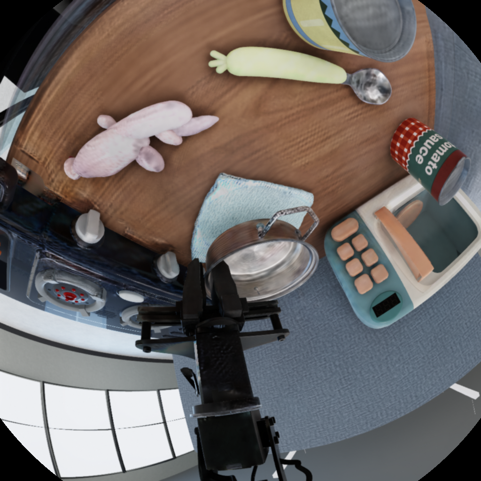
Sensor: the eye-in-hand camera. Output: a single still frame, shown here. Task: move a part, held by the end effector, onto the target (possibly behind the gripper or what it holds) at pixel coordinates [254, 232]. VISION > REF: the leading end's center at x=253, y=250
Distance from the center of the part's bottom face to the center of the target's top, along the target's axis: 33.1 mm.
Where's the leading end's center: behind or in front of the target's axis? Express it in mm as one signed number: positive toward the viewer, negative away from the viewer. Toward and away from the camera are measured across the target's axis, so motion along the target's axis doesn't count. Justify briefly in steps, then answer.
Leading end at x=253, y=250, target at x=254, y=232
Gap along the axis ≈ 33.1 mm
Pushed straight on, it lands at x=244, y=225
Its miss has a component of 10.0 px toward the viewer
Scale that way ≈ 0.6 px/mm
Offset = 10.0 / 0.6 = 16.7 mm
Final answer: 16.7
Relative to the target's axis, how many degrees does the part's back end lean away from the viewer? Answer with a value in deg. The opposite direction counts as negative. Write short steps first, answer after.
If it were straight, the part would be seen about 57° from end-on
It's seen about 54° from end-on
Its back end leans 57 - 54 = 3° toward the viewer, so its leading end points away from the viewer
Final answer: -3
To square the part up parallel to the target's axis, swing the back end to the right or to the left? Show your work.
Leading end at x=253, y=250
30 mm back along its center line: x=262, y=278
If it were straight, that would be at x=264, y=278
The difference has a component of 1.8 px to the left
At about 1.18 px/mm, that's 1.8 / 1.18 = 1.5 mm
Its back end leans asin(1.5 / 30) = 3° that way, so its leading end points to the right
Final answer: right
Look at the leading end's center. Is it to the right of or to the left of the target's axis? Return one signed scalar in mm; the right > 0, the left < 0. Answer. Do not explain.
-7.4
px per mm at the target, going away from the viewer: 0.6
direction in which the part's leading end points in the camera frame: [-0.19, -0.75, 0.63]
